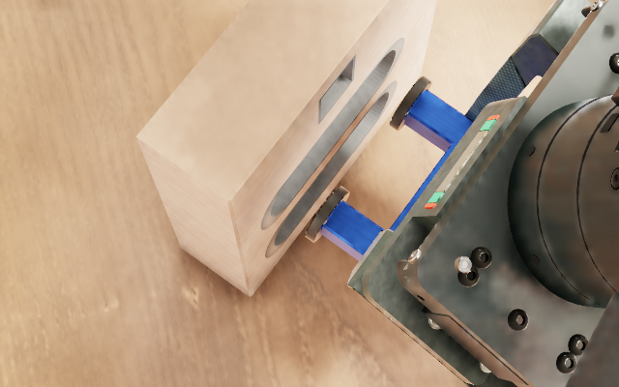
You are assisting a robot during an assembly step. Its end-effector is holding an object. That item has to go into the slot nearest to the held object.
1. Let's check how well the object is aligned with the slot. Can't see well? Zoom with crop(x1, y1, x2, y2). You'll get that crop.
crop(150, 0, 510, 360)
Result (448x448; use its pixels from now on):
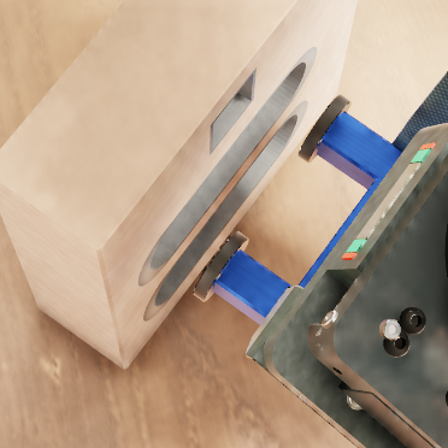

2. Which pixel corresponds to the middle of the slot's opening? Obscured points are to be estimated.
(229, 165)

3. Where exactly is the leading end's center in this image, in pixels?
(268, 192)

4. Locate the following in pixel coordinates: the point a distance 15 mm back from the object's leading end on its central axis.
(310, 222)

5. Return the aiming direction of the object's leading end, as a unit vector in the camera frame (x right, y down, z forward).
[-0.81, -0.57, 0.13]

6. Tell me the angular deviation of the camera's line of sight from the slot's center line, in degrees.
78

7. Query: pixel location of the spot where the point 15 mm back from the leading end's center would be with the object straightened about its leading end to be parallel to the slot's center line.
(310, 221)

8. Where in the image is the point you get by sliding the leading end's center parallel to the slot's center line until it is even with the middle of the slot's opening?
(229, 166)

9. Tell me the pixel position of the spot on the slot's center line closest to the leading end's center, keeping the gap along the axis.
(268, 191)

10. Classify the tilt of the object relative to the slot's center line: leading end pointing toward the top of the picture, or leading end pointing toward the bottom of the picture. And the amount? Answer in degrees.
1° up

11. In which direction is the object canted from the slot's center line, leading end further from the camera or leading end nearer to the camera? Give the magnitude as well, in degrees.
4° nearer

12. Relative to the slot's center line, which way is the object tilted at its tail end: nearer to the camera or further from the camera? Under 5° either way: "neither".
neither
